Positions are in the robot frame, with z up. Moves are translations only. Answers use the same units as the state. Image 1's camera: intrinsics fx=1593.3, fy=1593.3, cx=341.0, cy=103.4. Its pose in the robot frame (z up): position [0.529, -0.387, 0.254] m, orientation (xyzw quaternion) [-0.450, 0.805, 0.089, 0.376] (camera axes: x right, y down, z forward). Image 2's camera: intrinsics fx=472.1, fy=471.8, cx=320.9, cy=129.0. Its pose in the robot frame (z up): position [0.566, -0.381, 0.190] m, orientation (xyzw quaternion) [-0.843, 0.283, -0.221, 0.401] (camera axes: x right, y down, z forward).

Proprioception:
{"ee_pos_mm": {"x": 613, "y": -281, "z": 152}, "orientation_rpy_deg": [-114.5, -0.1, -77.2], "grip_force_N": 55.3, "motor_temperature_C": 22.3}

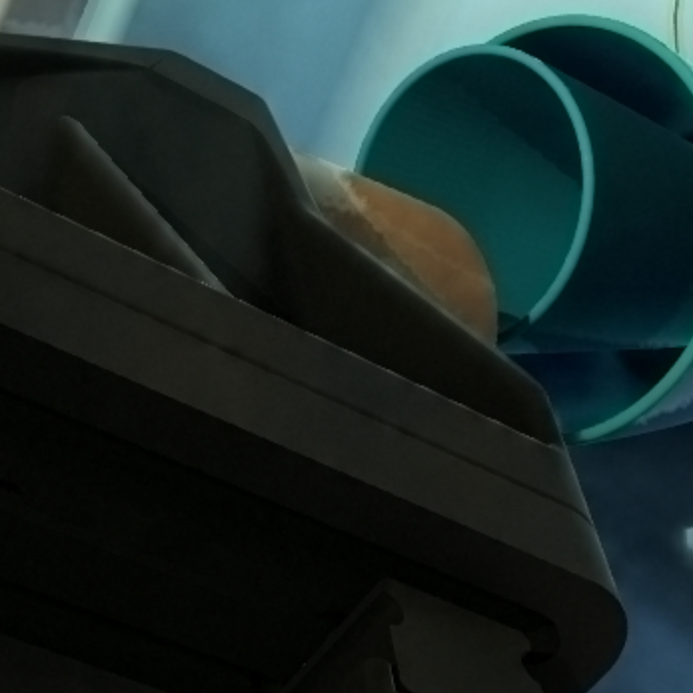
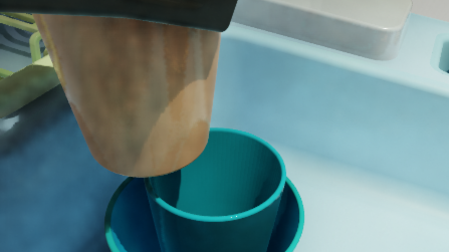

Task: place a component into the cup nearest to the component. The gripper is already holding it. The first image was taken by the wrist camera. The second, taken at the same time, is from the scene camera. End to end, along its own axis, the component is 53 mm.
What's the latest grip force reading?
55.3 N
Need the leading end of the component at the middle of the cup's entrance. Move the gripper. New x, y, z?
{"x": 629, "y": -289, "z": 140}
